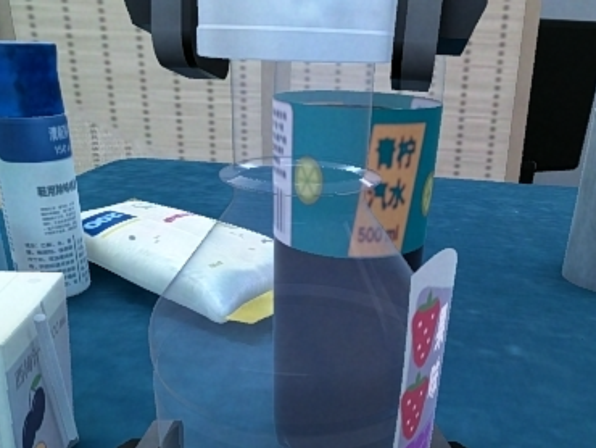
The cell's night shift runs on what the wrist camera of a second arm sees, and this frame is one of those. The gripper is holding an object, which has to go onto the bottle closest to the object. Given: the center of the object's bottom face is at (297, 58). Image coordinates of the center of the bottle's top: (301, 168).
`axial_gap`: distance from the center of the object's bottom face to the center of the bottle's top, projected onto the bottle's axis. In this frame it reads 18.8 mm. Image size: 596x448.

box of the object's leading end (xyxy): [198, 54, 395, 63]
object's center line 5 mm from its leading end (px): (298, 25)
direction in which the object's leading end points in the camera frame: [-0.03, 0.91, 0.42]
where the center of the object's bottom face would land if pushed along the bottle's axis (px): (295, 170)
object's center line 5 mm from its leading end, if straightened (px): (298, 25)
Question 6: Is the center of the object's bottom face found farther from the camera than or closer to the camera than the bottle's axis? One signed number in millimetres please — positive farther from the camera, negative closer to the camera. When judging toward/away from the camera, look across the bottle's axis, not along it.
-2.2
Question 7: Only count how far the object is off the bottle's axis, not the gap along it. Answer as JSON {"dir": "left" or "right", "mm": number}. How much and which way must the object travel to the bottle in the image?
{"dir": "right", "mm": 1.1}
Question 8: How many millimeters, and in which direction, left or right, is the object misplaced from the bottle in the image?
1.1 mm, left
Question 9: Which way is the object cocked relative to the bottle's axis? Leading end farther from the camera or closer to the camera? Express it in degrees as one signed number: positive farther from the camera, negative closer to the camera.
-0.7
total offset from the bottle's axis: 2.5 mm
